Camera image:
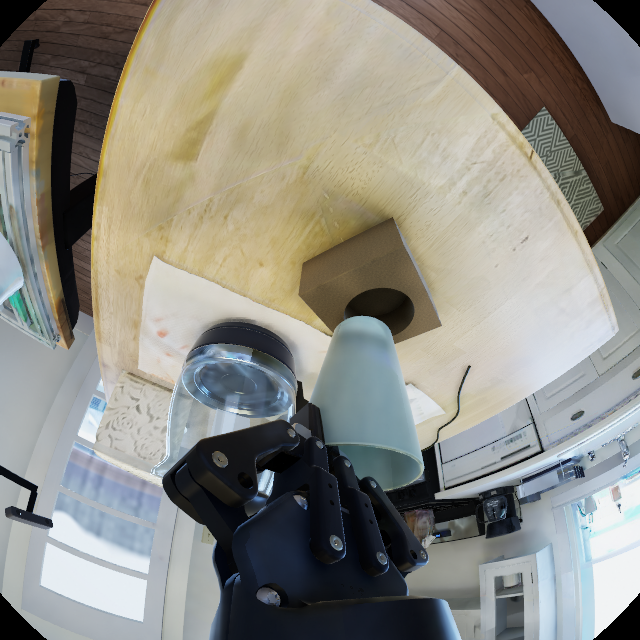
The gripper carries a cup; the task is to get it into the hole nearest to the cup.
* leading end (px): [362, 338]
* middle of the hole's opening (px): [379, 315]
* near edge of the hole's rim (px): [376, 288]
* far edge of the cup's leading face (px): [365, 359]
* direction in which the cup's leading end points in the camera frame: [0.13, -0.63, 0.77]
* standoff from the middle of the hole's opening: 18.4 mm
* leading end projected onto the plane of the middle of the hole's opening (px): [361, 324]

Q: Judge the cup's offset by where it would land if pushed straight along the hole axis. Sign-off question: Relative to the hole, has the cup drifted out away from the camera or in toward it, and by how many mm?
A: Out away from the camera, 8.3 mm

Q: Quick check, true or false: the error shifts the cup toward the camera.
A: False

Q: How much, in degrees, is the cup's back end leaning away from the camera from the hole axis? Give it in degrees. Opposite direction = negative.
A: -7

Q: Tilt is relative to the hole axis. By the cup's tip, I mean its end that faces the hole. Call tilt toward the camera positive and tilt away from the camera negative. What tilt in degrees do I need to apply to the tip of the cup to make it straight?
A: +7°

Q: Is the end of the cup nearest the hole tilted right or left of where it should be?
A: right

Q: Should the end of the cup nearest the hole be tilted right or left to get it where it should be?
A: left
